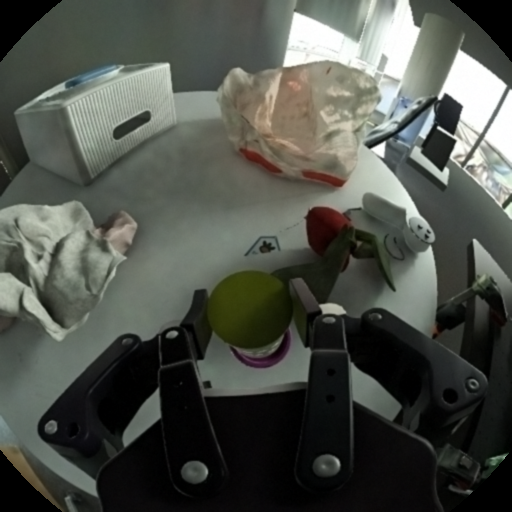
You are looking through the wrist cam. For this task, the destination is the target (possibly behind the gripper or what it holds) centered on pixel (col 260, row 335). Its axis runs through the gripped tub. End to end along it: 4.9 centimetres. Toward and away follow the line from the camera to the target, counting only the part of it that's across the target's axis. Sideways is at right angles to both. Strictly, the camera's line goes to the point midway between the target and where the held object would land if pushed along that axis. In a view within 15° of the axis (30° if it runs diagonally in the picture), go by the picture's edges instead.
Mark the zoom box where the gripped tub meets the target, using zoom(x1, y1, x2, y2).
zoom(200, 270, 310, 380)
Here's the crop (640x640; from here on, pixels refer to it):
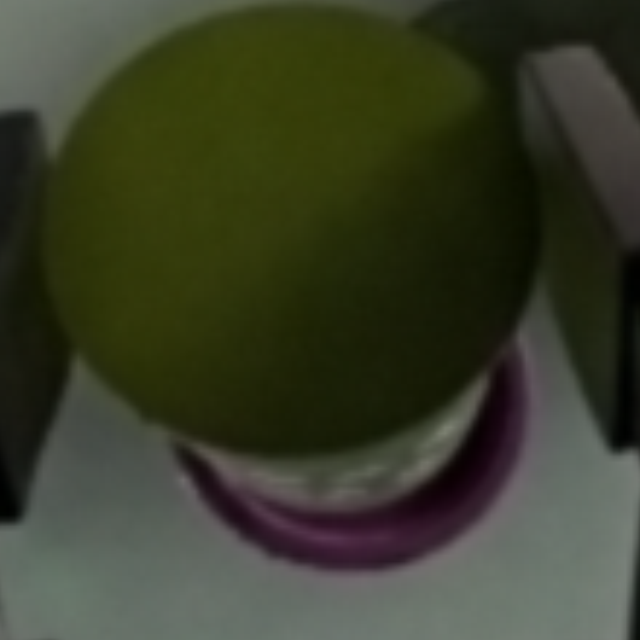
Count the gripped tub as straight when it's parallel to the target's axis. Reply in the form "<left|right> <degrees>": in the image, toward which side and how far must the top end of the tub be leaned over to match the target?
right 11.1
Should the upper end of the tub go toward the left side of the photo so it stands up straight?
No
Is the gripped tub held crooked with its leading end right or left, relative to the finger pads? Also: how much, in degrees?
0.2 degrees left
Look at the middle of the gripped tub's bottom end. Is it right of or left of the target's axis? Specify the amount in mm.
3 mm left
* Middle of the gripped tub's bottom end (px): (331, 372)
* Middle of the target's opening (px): (350, 382)
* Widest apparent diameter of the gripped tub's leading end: 293 px
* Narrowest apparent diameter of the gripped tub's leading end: 273 px
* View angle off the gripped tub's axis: 18.0 degrees
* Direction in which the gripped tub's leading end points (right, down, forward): [0.04, 0.62, 0.79]
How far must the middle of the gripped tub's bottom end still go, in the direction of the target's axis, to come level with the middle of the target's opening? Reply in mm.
Hard to tell from this far: about 0 to 14 mm. A closer look would help.
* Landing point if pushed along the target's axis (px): (324, 384)
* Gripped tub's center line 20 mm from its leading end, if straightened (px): (356, 332)
